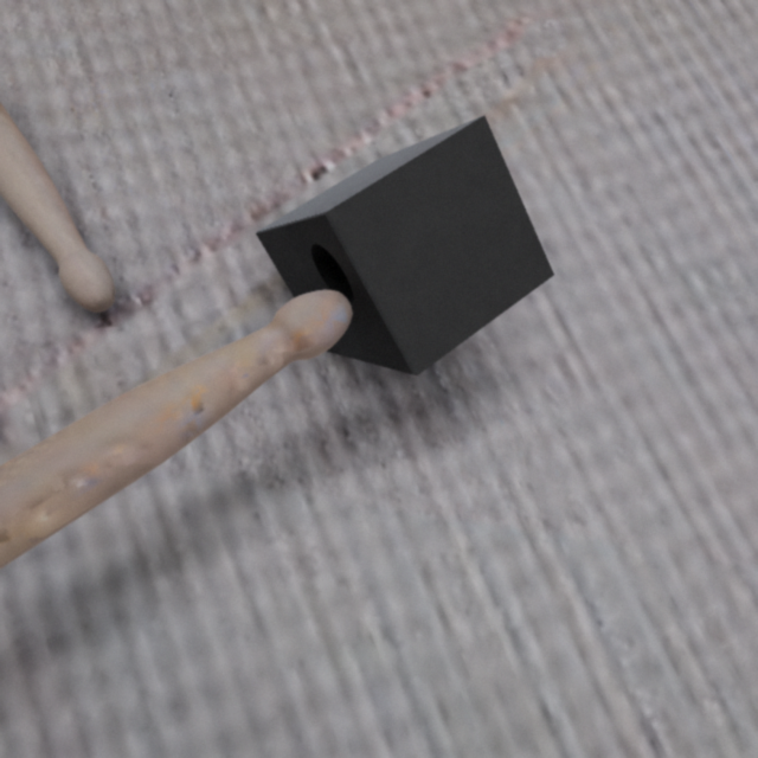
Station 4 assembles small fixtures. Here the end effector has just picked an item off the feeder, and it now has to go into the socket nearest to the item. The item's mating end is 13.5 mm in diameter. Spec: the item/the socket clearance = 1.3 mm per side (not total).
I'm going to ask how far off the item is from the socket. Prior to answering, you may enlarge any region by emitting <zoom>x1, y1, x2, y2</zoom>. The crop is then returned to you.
<zoom>130, 160, 430, 460</zoom>
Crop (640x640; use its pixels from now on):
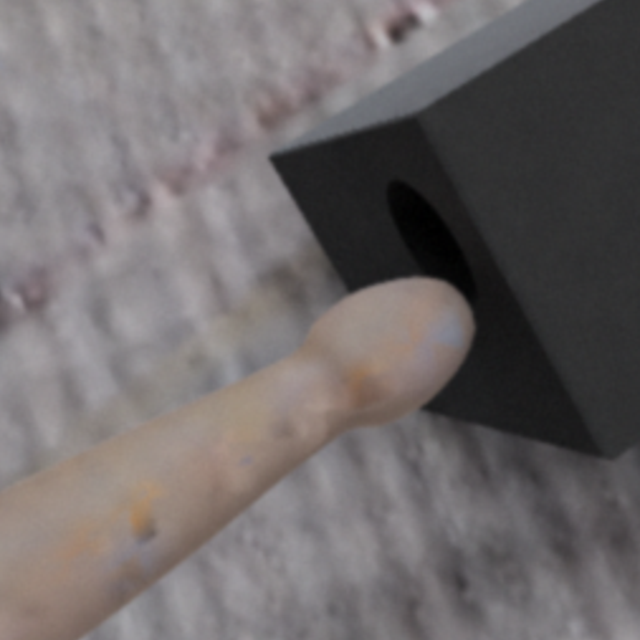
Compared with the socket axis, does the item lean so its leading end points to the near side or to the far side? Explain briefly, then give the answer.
If it were straight, the item would be seen about 72° from end-on
It's seen about 66° from end-on
Its rear end leans 72 - 66 = 6° to the near side, so its leading end points to the far side
Final answer: Far side
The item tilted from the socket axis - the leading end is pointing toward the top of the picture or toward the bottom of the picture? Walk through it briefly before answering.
Leading end at [461, 304]
30 mm back along its center line: [222, 453]
If it were straight, that would be at [222, 463]
The difference has a component of 9.5 px toward the top of the picture
At about 10.24 px/mm, that's 9.5 / 10.24 = 0.9 mm
Its rear end leans asin(0.9 / 30) = 2° that way, so its leading end points toward the bottom of the picture
Final answer: Down
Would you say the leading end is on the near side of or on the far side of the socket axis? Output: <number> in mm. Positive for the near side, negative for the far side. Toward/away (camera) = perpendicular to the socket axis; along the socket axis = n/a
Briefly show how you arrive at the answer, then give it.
Leading end at [461, 304], socket at [431, 245]
Gap along the axis ≈ 2.4 mm
Pushed straight in, it lands at [479, 292]
Its miss has a component of 15.1 px to the near side
Scale that way ≈ 2.89 px/mm
Offset = 15.1 / 2.89 = 5.2 mm
Final answer: 5.2
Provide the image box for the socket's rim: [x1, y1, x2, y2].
[387, 179, 476, 309]
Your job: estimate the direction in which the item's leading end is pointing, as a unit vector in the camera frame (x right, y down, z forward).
[0.76, -0.53, 0.39]
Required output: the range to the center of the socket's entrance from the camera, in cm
15.4 cm
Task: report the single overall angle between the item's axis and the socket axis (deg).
7
